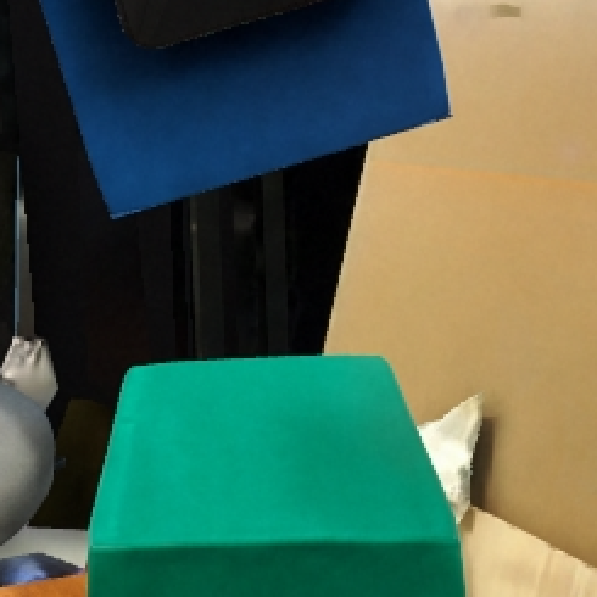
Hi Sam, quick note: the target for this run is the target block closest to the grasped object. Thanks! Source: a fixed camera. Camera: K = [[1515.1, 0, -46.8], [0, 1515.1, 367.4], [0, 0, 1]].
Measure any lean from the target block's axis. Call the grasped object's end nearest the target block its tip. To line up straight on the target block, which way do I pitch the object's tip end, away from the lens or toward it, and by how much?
Toward the lens, 5°

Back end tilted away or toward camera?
toward

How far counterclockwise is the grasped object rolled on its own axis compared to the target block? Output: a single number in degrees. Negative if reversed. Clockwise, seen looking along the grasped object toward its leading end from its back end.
0

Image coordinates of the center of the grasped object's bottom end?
(269, 138)

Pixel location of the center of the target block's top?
(261, 429)

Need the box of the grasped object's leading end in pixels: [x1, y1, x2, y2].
[108, 68, 458, 221]

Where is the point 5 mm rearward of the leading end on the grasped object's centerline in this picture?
(254, 86)

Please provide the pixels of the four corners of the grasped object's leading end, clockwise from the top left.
(123, 156), (406, 68), (458, 116), (108, 221)

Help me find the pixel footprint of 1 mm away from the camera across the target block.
2.9

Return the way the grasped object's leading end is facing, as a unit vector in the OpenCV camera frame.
[0.32, 0.91, 0.25]

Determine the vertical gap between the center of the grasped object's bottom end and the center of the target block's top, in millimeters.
26.9 mm

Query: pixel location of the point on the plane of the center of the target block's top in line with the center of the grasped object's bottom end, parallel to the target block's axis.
(278, 424)

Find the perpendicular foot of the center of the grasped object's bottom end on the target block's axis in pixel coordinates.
(251, 141)
